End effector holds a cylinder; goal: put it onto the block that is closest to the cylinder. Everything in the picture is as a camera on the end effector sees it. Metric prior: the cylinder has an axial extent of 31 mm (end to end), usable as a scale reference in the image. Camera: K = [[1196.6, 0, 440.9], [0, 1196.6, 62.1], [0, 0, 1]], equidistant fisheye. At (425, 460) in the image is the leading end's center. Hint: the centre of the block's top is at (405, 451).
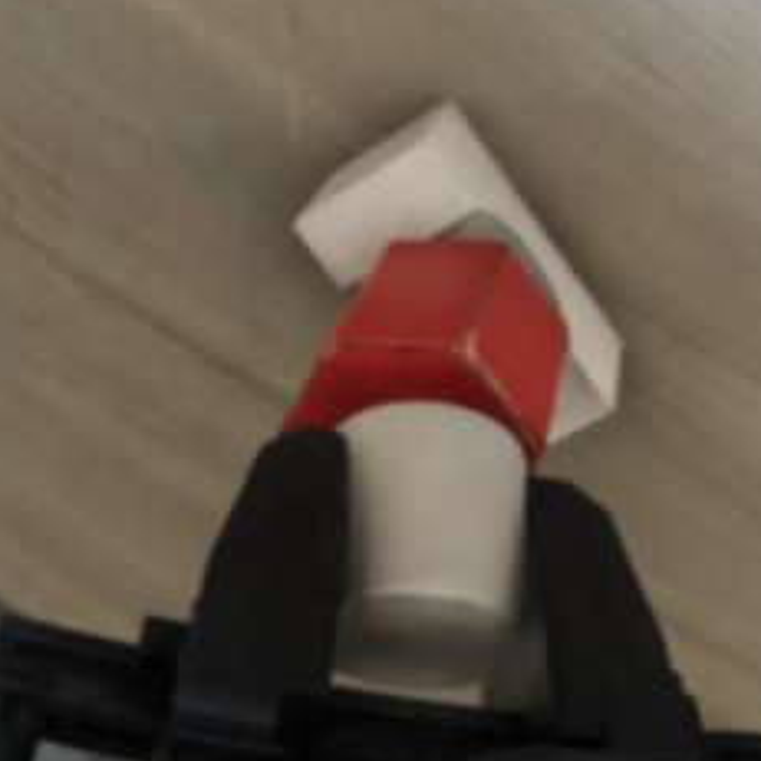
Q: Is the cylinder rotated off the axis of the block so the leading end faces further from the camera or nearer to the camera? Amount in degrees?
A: Nearer, 17 deg
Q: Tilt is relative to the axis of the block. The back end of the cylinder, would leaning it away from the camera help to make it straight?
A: No
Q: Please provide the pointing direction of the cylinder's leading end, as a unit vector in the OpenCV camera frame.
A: [0.04, -0.57, 0.82]
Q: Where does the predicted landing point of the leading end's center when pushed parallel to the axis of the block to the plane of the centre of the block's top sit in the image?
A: (434, 436)
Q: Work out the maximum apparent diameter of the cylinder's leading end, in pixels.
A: 200 px
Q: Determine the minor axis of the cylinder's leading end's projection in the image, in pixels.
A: 117 px
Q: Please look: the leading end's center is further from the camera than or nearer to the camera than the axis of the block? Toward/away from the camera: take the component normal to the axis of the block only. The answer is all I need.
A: Nearer
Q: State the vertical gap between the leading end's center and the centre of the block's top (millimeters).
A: 6.9 mm
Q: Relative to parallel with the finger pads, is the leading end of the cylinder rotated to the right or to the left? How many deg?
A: 0 deg
